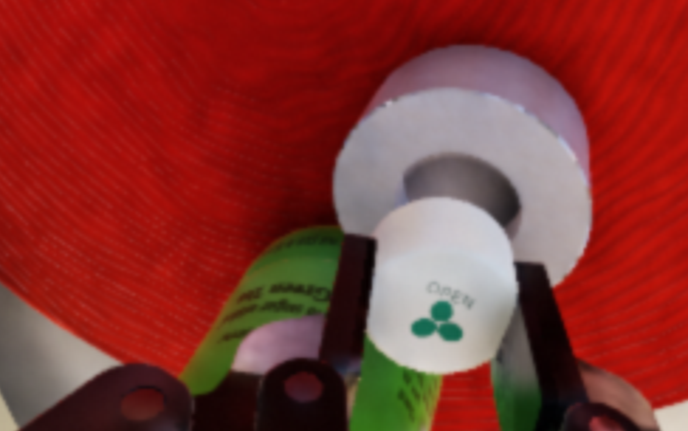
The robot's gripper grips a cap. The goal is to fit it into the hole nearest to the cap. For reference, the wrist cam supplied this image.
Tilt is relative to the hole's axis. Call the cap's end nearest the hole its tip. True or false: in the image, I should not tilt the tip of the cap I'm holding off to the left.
True
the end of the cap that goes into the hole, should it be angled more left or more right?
right
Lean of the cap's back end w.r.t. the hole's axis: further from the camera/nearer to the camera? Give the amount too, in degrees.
5° nearer
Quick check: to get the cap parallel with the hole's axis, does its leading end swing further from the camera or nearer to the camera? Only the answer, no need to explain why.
Nearer
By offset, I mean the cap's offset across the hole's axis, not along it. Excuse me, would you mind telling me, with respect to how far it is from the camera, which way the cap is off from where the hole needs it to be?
Too near the camera
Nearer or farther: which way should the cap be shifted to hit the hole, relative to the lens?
Farther
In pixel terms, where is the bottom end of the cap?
[438, 257]
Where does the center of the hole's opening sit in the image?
[456, 209]
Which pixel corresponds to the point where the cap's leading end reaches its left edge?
[367, 243]
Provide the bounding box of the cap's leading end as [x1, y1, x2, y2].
[366, 194, 510, 315]
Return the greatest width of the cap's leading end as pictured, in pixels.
144
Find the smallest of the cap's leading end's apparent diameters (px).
120
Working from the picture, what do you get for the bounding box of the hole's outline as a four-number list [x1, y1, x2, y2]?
[393, 152, 521, 262]
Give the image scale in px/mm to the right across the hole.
4.2
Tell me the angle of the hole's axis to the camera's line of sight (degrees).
35
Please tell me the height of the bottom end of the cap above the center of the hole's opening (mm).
22.7
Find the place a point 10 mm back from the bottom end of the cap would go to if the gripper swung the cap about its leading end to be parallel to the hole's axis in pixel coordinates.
[429, 289]
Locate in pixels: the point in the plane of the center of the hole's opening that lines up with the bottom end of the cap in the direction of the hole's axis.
[455, 198]
